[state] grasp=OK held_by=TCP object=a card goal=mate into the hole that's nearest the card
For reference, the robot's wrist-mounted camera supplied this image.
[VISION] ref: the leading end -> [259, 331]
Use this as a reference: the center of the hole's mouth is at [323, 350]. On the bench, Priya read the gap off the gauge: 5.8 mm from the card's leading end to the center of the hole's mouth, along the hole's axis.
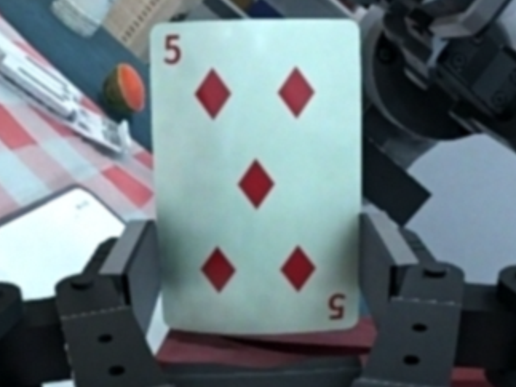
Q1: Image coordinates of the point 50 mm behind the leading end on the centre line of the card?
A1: [256, 158]

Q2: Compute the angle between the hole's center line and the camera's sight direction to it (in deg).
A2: 67°

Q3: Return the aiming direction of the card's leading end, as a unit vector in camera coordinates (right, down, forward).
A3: [0.02, 1.00, 0.05]

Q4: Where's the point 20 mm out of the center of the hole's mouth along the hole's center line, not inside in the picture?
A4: [331, 286]

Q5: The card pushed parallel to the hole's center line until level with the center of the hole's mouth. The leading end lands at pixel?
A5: [257, 350]

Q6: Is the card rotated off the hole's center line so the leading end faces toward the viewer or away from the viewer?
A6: Away

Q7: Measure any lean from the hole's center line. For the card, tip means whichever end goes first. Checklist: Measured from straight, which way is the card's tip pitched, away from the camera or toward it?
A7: The tip is pitched 4° away from the camera.

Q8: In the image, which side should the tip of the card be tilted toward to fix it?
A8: Left

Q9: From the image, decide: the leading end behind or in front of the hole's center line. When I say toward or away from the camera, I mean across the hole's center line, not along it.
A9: In front

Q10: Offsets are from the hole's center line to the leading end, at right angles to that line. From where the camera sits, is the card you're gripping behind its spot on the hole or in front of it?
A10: In front

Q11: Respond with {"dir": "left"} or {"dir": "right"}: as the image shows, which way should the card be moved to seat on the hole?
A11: {"dir": "right"}

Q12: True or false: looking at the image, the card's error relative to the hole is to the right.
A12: False
